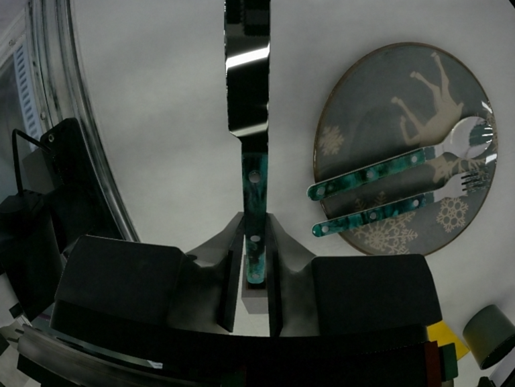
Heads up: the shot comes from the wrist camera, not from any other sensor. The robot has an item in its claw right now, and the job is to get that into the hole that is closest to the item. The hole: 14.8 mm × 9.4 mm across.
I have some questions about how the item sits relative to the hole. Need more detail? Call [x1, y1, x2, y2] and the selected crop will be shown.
[190, 220, 290, 320]
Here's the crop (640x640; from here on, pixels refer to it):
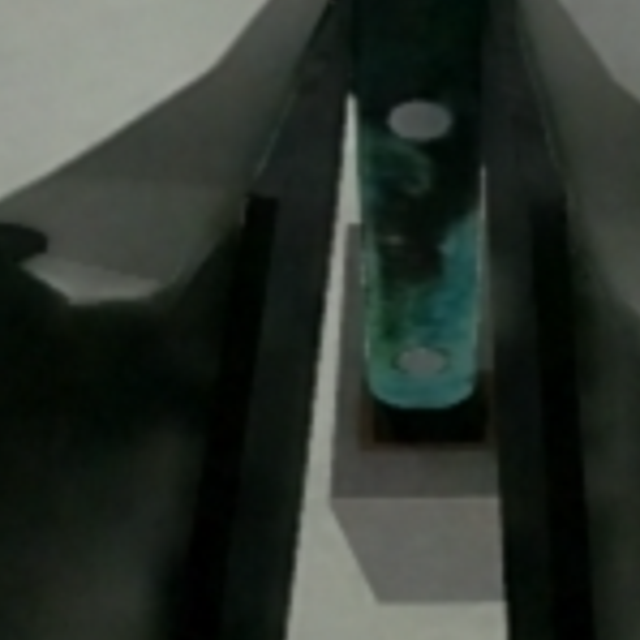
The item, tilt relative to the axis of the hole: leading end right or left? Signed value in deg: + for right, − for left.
-7
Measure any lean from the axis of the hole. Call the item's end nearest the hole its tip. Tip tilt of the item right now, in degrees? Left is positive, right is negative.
+7°
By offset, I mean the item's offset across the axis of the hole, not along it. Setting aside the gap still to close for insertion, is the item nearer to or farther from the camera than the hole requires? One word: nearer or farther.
farther
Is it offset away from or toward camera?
Away
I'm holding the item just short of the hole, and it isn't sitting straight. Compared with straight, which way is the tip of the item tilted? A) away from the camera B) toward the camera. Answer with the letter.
B
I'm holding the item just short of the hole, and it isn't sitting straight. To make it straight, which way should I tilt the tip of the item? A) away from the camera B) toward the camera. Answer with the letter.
A
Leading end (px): [422, 385]
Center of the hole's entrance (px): [430, 411]
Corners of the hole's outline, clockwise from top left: [374, 380], [487, 377], [487, 442], [371, 445]
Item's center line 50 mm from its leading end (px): [420, 147]
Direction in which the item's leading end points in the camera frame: [0.00, 0.75, 0.66]
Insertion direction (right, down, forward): [0.11, 0.71, 0.70]
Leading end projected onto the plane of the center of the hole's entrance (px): [427, 403]
